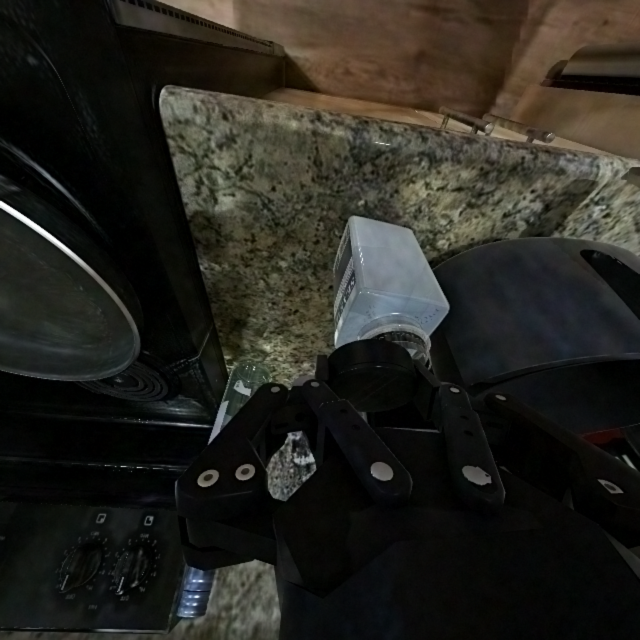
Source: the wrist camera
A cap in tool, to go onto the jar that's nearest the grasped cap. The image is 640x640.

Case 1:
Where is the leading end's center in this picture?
(367, 365)
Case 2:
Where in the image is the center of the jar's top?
(395, 367)
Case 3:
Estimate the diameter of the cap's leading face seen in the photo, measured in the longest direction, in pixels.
86 px
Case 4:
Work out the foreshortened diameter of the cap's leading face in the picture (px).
48 px
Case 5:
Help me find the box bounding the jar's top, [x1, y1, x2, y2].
[361, 346, 431, 385]
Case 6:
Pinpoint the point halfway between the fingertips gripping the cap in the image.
(365, 367)
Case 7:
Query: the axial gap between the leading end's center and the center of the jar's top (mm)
8.7 mm
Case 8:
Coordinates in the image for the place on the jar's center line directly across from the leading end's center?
(398, 378)
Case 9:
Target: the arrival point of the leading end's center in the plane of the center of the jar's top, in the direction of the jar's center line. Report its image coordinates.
(366, 354)
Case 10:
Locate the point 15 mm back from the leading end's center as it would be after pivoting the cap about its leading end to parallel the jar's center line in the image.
(370, 386)
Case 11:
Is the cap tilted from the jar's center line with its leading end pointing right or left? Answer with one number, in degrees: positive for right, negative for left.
0
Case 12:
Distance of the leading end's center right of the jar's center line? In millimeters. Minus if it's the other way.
-17.9
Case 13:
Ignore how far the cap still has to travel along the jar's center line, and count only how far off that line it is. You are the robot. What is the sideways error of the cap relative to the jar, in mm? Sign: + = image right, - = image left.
-17.9 mm
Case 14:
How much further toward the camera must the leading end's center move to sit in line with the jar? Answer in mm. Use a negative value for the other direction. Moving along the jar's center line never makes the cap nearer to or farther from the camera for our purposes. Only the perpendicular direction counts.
-20.4
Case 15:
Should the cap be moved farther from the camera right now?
Yes
